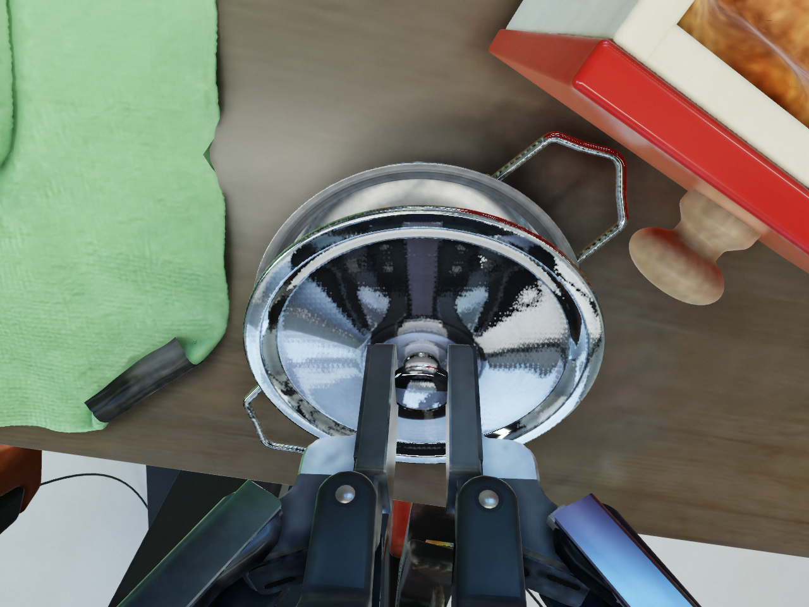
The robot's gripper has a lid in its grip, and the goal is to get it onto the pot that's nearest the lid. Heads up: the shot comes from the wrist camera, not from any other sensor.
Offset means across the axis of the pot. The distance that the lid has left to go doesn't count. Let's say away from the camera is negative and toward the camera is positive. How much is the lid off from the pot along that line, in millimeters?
-2 mm
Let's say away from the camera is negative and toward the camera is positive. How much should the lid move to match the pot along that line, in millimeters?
+2 mm
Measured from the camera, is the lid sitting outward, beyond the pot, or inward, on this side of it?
Outward
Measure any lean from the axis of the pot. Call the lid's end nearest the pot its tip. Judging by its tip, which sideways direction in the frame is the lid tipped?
Right
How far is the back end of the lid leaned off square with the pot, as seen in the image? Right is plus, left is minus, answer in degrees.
-2°
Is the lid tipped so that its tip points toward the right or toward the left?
Its tip points toward the right.
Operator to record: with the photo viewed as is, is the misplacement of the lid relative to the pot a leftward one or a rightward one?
Rightward
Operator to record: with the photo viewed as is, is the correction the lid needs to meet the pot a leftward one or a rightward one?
Leftward
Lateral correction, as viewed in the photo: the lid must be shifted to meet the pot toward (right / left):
Left
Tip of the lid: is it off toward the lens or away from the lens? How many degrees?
Toward the lens, 13°
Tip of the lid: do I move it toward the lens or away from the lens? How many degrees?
Away from the lens, 13°
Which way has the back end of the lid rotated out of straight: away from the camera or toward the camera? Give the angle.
Away from the camera, 13°
